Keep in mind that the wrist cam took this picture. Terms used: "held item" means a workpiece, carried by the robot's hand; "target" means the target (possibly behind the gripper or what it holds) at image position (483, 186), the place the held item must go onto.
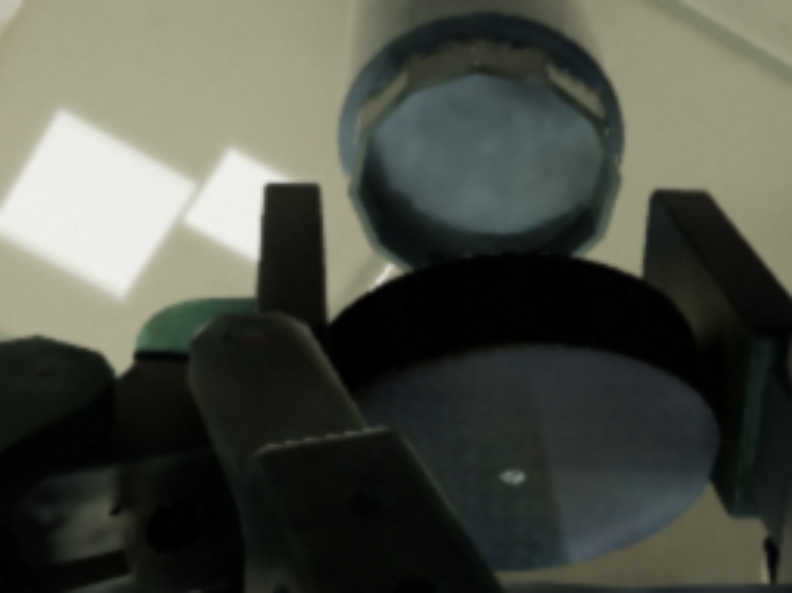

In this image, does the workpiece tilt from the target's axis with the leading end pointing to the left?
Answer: Yes
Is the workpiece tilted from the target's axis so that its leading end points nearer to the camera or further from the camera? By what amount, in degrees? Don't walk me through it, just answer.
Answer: Nearer, 16°
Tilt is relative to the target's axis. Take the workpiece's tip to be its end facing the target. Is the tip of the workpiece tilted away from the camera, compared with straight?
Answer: No
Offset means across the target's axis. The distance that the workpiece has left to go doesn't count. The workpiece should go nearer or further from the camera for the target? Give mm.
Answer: Nearer, 1 mm.
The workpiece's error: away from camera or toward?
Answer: Away from the camera.
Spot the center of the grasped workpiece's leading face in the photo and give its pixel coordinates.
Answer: (500, 375)
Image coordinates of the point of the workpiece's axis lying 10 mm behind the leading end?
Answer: (511, 454)
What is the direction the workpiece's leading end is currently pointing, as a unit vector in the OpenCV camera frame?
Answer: [0.00, -0.63, 0.78]
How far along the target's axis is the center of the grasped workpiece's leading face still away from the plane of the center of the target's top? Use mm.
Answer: 38 mm
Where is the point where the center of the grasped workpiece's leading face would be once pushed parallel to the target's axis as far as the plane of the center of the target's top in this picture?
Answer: (483, 191)
